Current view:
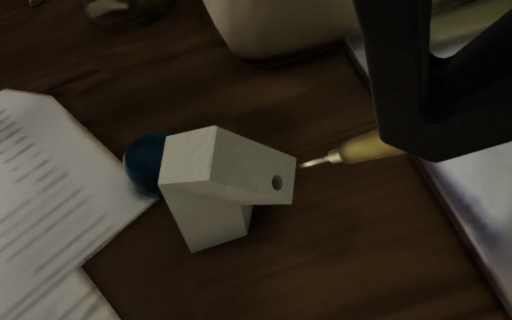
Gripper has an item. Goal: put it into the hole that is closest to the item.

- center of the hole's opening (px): (277, 182)
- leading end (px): (295, 167)
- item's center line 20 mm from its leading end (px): (341, 154)
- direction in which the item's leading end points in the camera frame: [-0.57, 0.20, 0.79]
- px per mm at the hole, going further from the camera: 1.9
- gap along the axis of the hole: 13 mm
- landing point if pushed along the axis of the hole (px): (266, 170)

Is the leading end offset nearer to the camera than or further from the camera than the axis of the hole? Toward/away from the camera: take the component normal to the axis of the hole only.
nearer

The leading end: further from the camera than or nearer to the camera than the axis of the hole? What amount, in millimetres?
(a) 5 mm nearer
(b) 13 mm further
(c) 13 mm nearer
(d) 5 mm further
a

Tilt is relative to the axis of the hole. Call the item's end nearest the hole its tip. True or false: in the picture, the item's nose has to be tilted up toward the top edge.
True

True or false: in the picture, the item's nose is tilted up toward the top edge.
False

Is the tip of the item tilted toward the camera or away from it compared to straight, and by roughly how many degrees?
Away from the camera, 8.7°

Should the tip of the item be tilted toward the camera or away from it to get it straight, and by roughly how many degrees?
Toward the camera, 8.7°
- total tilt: 11.1°
